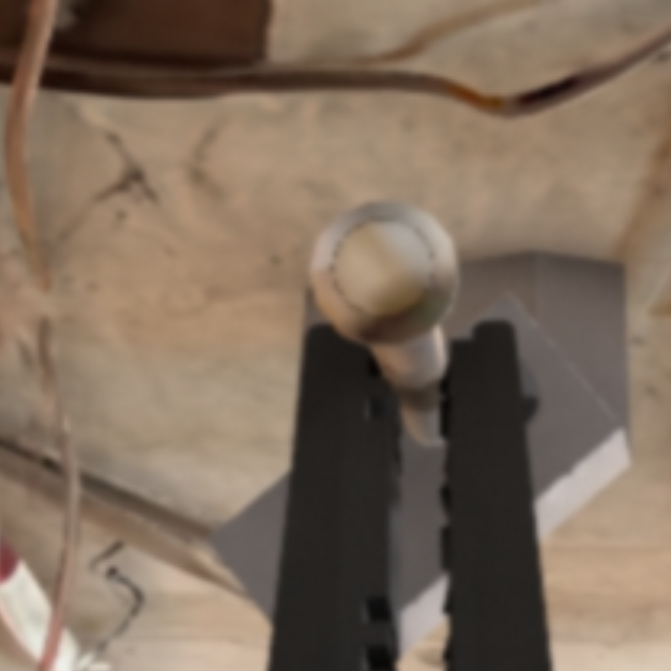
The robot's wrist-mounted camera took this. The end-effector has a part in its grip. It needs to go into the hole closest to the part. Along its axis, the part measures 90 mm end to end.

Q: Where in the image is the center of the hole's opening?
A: (496, 394)
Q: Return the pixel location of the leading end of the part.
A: (432, 423)
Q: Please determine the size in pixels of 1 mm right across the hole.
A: 8.1
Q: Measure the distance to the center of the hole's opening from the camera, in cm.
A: 19.6 cm
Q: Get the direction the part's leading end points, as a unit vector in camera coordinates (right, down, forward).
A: [-0.10, 0.16, 0.98]
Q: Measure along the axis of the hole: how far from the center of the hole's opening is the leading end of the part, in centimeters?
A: Hard to tell when looking along the axis: roughly 0.30 to 2.40 cm. A look from the side would settle it.
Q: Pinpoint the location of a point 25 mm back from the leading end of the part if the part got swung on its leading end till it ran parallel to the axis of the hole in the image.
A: (397, 391)
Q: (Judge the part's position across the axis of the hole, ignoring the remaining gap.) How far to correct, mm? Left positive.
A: -6.7 mm
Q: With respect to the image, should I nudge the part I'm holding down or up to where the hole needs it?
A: up
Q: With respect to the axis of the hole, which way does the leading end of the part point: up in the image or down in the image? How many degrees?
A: 1° up
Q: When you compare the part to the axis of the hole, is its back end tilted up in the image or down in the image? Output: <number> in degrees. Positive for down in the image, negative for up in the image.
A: +1
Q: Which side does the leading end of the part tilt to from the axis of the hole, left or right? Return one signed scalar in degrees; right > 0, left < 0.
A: -6
